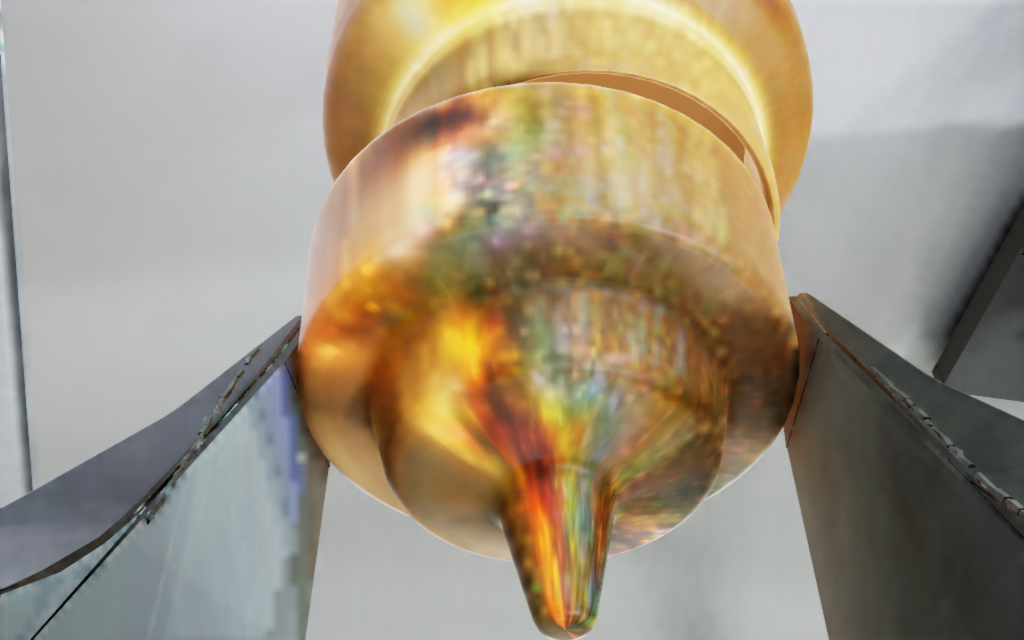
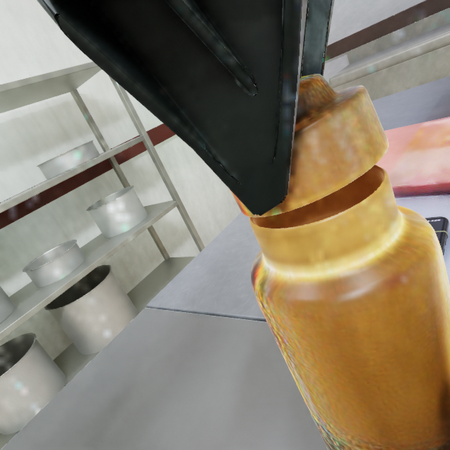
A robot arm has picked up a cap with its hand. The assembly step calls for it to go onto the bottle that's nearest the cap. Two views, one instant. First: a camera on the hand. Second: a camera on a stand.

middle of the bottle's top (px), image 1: (579, 244)
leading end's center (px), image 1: (542, 272)
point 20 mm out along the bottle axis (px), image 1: (591, 347)
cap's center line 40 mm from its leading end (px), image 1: (554, 542)
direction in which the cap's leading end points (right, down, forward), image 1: [-0.01, -0.71, 0.70]
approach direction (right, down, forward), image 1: [-0.02, -0.64, 0.77]
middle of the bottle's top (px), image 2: (312, 193)
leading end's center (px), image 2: (309, 176)
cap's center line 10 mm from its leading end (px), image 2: (298, 153)
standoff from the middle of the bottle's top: 4.8 mm
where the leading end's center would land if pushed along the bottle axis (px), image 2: (313, 188)
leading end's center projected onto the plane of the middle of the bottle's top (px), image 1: (540, 249)
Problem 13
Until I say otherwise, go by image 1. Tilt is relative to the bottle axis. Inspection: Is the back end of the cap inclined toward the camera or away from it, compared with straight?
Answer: The back end is inclined 6° away from the camera.
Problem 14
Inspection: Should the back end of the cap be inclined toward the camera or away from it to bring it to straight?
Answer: The back end should be inclined 6° toward the camera.
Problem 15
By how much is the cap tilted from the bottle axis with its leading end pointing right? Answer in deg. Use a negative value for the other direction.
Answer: 1
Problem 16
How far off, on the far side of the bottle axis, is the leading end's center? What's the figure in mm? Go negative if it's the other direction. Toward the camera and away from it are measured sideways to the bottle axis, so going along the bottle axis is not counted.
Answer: 0.1
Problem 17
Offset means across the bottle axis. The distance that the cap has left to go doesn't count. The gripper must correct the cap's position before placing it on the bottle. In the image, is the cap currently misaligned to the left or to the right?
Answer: To the left
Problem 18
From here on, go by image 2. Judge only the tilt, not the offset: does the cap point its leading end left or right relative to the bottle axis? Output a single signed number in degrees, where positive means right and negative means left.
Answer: 6
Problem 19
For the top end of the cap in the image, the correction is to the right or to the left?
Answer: right
